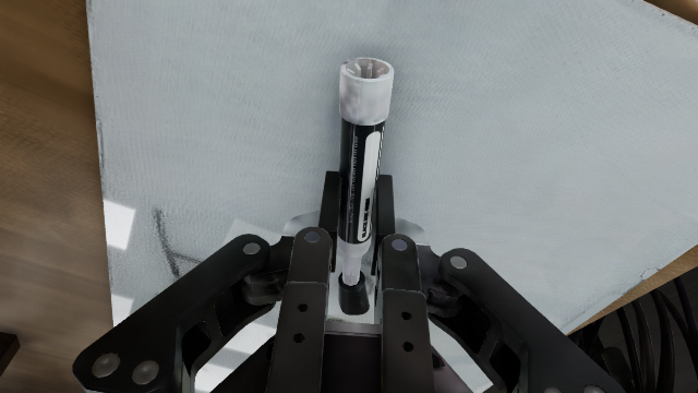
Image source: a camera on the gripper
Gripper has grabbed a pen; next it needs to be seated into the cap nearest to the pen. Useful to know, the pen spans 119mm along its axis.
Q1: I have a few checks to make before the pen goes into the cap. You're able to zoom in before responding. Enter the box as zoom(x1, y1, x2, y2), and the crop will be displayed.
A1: zoom(290, 220, 400, 330)
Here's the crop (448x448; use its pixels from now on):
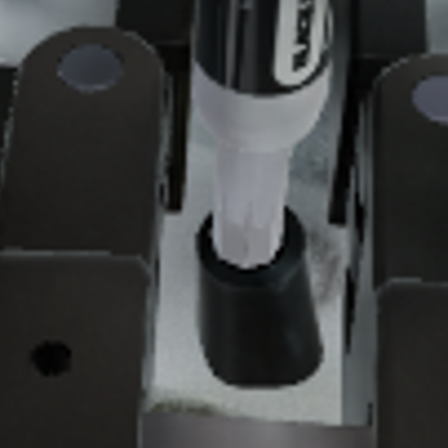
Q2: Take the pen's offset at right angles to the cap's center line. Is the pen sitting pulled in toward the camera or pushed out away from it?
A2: Pulled in toward the camera, 7.1 mm.
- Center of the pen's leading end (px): [246, 239]
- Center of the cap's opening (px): [250, 240]
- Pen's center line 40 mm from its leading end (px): [262, 31]
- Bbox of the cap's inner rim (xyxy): [214, 210, 286, 271]
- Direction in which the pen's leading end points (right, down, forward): [-0.04, 0.73, 0.68]
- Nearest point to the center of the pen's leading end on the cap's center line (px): [246, 195]
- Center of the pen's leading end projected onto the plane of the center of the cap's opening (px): [250, 284]
